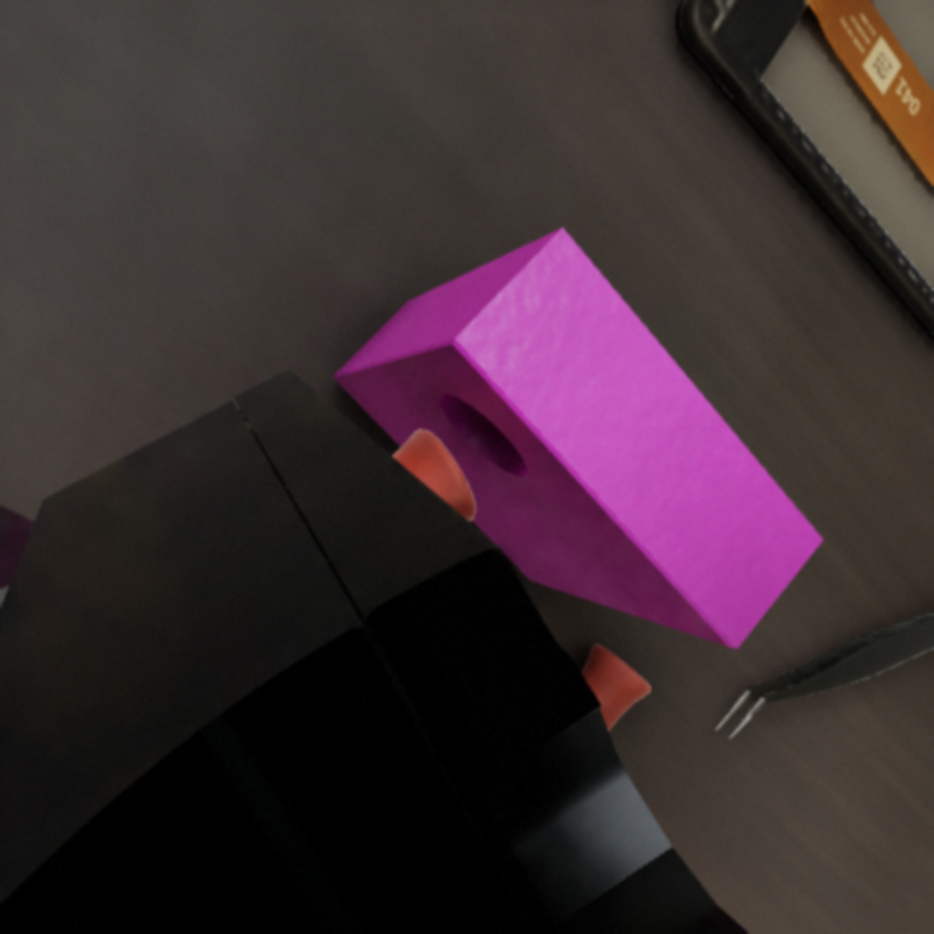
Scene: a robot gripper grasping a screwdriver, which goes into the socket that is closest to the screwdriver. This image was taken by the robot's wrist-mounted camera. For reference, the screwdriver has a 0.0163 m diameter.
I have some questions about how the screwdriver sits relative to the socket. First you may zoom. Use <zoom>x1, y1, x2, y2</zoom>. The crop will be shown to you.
<zoom>360, 340, 570, 550</zoom>
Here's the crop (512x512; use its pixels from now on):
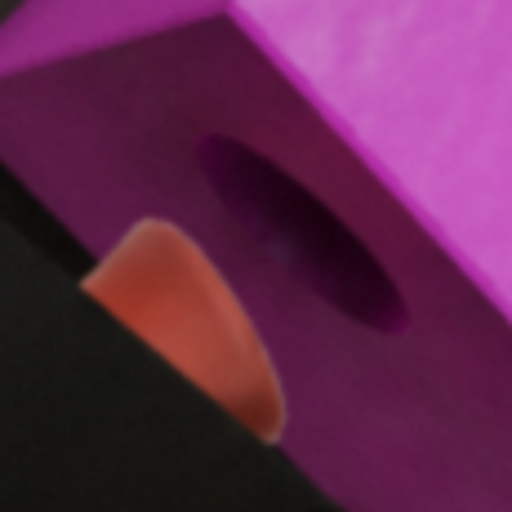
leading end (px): [219, 325]
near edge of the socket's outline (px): [327, 206]
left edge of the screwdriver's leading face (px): [151, 216]
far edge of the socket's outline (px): [277, 261]
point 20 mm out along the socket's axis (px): [84, 467]
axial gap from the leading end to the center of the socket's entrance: 7.1 mm
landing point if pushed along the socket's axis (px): [292, 246]
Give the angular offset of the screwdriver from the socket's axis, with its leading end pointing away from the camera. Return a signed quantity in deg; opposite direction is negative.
+2
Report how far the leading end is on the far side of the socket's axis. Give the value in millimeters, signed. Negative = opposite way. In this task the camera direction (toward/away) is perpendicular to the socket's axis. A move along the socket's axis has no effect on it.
+3.5
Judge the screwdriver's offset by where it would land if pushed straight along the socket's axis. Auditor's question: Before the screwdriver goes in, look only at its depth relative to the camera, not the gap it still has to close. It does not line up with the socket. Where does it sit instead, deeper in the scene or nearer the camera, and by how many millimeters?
Deeper in the scene, 3.5 mm
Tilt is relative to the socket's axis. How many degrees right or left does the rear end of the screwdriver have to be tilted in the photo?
16° right.
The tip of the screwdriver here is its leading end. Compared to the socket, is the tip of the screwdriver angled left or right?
Right.
